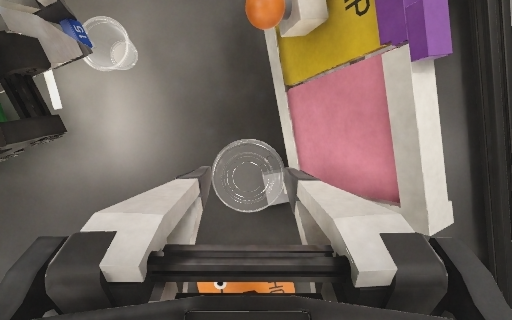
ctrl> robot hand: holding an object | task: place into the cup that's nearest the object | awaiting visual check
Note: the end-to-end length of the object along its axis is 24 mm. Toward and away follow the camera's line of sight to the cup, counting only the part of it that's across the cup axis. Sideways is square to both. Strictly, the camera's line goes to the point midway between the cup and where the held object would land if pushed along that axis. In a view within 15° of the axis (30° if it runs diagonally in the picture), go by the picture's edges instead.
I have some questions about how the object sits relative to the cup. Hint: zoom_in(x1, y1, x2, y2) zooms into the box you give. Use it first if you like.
zoom_in(40, 0, 150, 110)
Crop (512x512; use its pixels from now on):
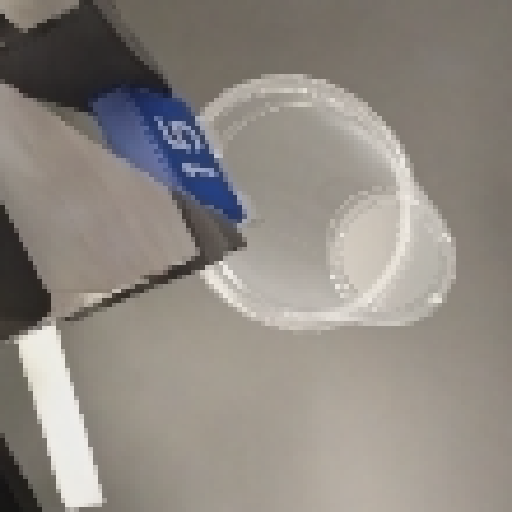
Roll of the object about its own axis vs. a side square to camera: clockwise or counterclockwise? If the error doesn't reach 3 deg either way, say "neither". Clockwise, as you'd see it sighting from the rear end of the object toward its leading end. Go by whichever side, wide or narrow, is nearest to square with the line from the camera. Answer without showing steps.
Counterclockwise
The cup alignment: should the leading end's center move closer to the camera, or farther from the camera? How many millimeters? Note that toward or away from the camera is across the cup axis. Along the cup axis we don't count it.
Closer, 8 mm
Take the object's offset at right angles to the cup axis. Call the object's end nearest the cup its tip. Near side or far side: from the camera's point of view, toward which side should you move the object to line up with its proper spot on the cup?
Near side
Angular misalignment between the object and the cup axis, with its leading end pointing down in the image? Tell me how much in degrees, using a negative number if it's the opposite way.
-12
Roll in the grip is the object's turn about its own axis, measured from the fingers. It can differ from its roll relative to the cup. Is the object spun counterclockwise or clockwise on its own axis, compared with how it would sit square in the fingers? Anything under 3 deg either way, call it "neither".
neither
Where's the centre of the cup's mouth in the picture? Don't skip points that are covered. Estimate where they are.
(293, 203)
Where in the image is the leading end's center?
(241, 177)
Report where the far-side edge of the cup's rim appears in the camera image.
(195, 150)
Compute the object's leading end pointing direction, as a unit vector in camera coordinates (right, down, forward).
[0.08, -0.31, 0.95]
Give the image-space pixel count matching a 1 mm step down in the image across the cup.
5.7
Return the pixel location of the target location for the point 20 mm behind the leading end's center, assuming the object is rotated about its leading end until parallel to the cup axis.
(162, 134)
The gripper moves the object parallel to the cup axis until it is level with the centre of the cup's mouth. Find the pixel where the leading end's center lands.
(252, 183)
